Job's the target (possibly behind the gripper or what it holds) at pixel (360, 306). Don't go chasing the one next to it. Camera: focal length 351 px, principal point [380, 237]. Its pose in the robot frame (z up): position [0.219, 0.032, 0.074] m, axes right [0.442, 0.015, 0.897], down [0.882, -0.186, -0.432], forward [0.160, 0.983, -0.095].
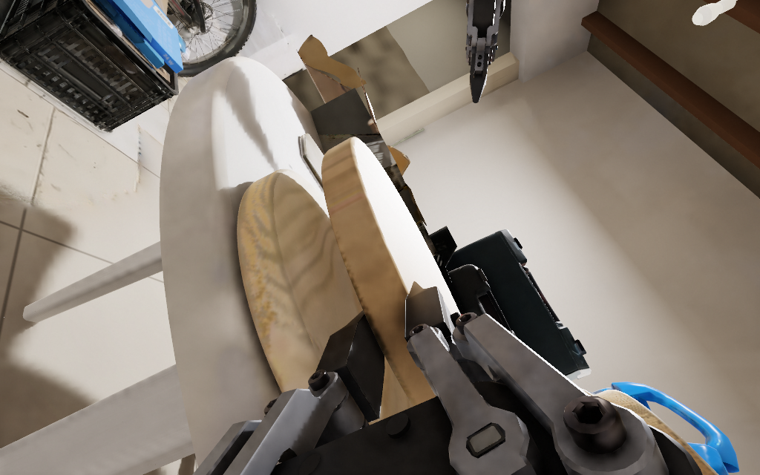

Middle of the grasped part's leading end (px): [405, 291]
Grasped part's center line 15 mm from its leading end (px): [425, 281]
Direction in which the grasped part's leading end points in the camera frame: [-0.88, 0.44, 0.18]
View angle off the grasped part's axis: 80°
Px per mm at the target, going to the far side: 0.3
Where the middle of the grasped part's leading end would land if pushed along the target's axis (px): [362, 311]
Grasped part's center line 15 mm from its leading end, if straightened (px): [426, 281]
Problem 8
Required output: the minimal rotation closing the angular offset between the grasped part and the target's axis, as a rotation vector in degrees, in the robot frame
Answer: [-5, 2, 0]
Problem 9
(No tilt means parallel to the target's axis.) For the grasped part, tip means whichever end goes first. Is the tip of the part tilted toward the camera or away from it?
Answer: away
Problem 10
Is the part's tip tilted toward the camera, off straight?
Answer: No.
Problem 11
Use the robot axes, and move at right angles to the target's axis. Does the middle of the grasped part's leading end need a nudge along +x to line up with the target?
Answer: No
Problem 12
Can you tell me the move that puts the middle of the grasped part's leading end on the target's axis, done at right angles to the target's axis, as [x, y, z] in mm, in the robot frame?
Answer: [-3.3, 0.4, 0.0]
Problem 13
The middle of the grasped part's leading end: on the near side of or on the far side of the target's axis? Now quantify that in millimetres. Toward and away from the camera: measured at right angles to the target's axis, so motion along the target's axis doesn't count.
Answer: Can't tell exactly from this view: probably between 8.0 mm to the near side and 5.0 mm to the far side. A closer look or another angle would help.
